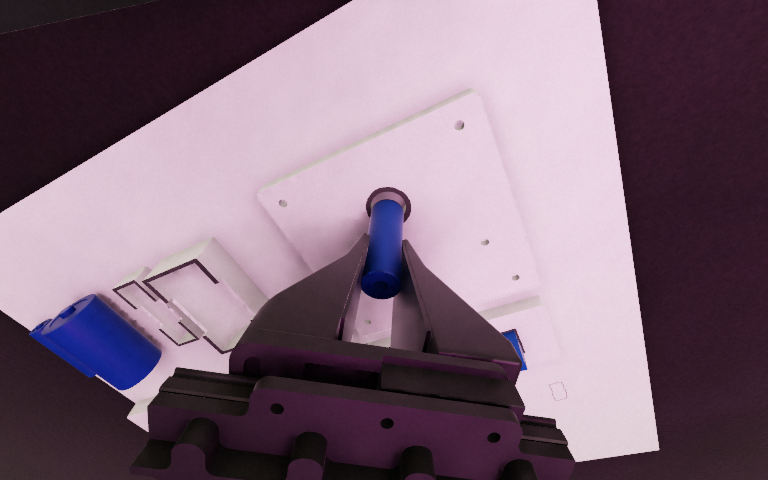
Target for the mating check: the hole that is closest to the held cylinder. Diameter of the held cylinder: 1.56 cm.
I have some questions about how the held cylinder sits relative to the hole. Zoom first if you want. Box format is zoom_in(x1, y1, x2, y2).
zoom_in(330, 150, 480, 300)
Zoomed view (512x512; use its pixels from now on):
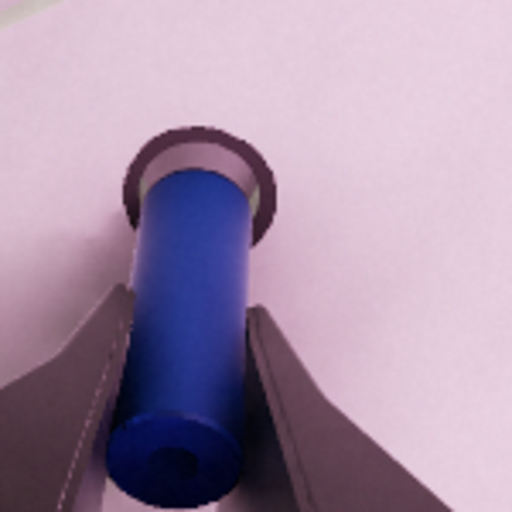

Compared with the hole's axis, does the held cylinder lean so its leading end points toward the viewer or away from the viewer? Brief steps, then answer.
Leading end at [196, 213]
30 mm back along its center line: [183, 352]
If it were straight, that would be at [183, 337]
The difference has a component of 14.7 px away from the viewer
At about 6.63 px/mm, that's 14.7 / 6.63 = 2.2 mm
Its rear end leans asin(2.2 / 30) = 4° that way, so its leading end points toward the viewer
Answer: Toward

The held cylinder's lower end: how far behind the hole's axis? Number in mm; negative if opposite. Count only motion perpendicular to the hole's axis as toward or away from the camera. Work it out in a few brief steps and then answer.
Leading end at [196, 213], hole at [198, 196]
Gap along the axis ≈ 1.7 mm
Pushed straight in, it lands at [197, 207]
Its miss has a component of 10.9 px away from the viewer
Scale that way ≈ 6.15 px/mm
Offset = 10.9 / 6.15 = 1.8 mm
Answer: 1.8

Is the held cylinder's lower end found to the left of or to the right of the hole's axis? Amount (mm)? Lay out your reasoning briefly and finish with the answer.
Leading end at [196, 213], hole at [198, 196]
Gap along the axis ≈ 1.7 mm
Pushed straight in, it lands at [197, 207]
Its miss has a component of 0.6 px to the left
Scale that way ≈ 7.05 px/mm
Offset = 0.6 / 7.05 = 0.1 mm
Answer: 0.1 mm left
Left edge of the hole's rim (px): [138, 190]
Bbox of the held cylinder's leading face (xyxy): [141, 166, 251, 257]
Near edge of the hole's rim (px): [204, 141]
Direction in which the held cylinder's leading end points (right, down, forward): [0.06, -0.62, 0.78]
